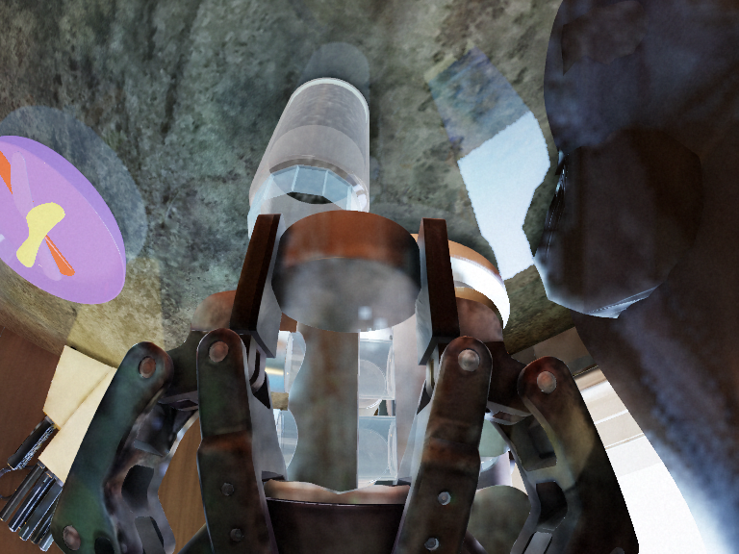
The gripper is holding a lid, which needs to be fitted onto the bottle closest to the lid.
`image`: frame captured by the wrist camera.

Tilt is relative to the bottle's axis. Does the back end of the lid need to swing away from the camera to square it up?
No

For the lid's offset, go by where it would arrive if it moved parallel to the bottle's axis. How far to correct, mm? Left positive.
14.8 mm
